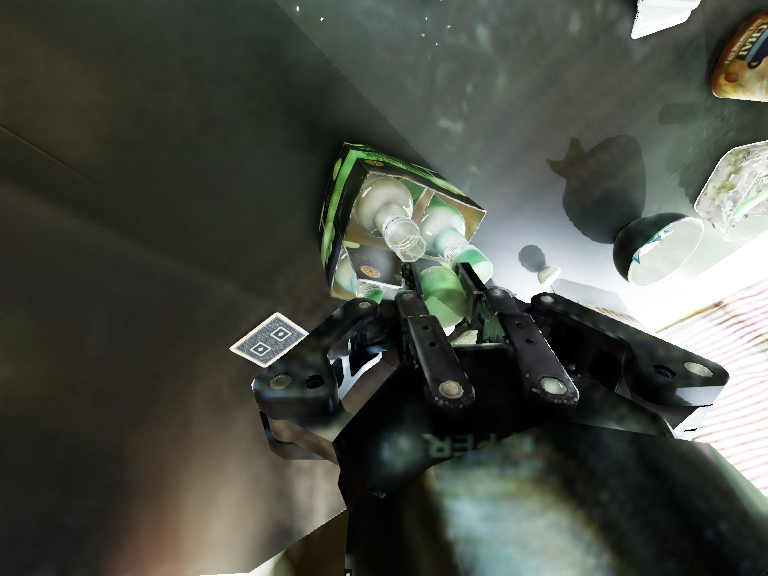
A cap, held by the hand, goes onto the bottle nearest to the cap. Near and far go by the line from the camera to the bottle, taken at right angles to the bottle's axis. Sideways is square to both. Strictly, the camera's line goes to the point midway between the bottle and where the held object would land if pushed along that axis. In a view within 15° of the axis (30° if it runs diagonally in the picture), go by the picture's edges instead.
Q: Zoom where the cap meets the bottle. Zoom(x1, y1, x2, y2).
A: zoom(370, 210, 500, 340)
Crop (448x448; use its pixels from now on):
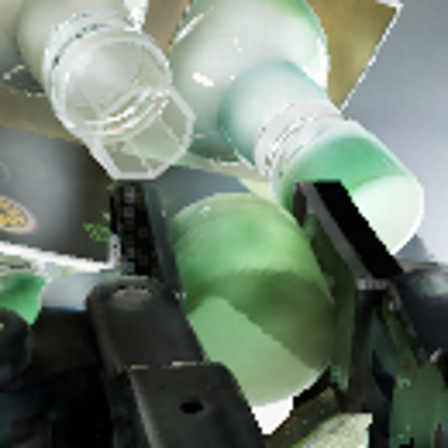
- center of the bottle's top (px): (143, 134)
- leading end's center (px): (227, 261)
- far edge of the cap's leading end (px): (262, 316)
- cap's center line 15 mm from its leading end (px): (244, 313)
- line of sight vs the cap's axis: 32°
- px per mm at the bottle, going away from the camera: 4.3
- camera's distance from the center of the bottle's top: 19.9 cm
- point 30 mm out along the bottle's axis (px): (204, 223)
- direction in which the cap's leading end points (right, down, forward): [-0.01, -0.52, 0.86]
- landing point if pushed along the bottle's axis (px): (148, 145)
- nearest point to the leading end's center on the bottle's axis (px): (223, 250)
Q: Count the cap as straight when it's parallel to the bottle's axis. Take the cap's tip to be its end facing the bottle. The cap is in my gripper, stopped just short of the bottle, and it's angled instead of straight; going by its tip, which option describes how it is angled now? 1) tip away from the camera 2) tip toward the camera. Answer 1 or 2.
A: 1
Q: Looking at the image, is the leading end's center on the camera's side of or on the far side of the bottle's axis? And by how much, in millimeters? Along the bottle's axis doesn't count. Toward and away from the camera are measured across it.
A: far side, 2.6 mm
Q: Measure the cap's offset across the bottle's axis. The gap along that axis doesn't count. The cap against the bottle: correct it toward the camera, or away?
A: toward the camera
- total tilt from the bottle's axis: 16°
